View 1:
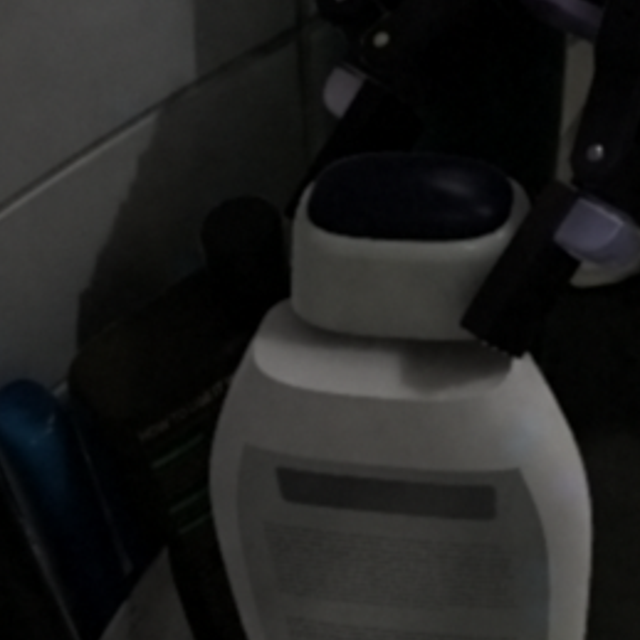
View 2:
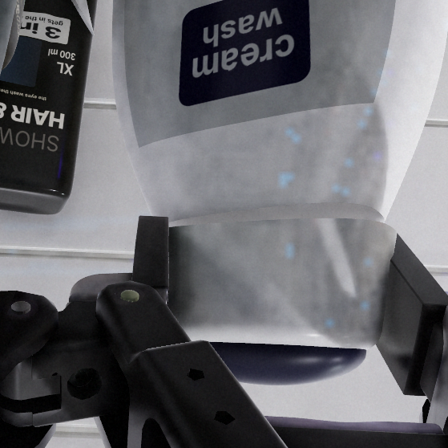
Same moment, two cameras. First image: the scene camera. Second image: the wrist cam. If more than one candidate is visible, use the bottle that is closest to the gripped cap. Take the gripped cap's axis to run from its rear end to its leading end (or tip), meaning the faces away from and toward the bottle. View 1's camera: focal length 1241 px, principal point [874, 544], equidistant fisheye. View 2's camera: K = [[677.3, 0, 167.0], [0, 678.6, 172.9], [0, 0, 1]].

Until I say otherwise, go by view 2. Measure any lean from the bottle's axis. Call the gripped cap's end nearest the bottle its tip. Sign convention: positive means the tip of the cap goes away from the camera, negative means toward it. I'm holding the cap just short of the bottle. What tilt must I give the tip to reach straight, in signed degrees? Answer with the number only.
4.5
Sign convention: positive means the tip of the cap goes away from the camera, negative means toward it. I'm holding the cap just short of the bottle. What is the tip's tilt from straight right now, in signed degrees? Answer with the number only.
-4.5
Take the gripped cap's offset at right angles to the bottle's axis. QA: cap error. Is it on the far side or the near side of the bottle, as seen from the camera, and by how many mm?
Near side, 14.8 mm
